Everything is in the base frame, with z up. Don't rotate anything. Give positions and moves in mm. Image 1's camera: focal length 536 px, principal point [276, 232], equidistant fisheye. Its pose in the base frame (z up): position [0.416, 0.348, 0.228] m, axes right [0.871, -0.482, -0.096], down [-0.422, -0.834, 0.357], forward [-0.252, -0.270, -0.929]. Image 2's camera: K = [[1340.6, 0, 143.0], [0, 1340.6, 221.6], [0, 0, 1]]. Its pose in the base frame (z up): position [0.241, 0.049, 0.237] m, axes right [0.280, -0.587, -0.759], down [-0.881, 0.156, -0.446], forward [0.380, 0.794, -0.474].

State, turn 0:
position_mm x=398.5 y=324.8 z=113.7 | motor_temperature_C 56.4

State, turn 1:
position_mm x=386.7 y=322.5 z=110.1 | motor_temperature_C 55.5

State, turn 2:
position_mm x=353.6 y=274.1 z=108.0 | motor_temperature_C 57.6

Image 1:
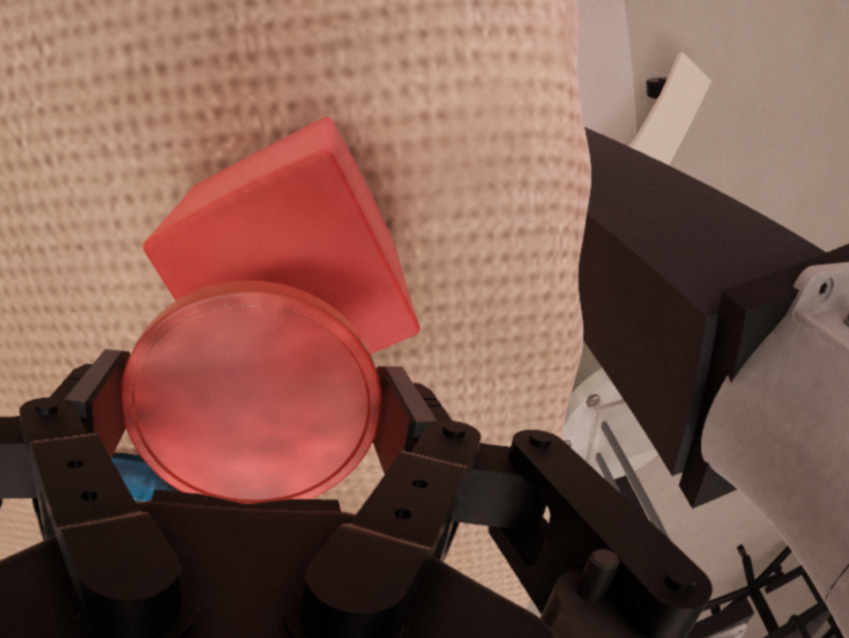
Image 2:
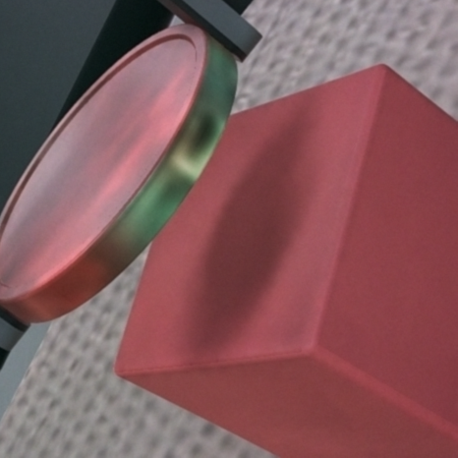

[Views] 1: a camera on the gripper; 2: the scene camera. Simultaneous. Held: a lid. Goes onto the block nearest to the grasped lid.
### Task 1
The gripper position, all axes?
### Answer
x=353.6 y=274.1 z=108.0

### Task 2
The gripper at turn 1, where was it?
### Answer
x=386.7 y=322.5 z=110.1

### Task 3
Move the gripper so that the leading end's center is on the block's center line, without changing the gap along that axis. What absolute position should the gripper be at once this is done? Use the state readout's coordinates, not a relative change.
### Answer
x=364.9 y=284.3 z=108.0
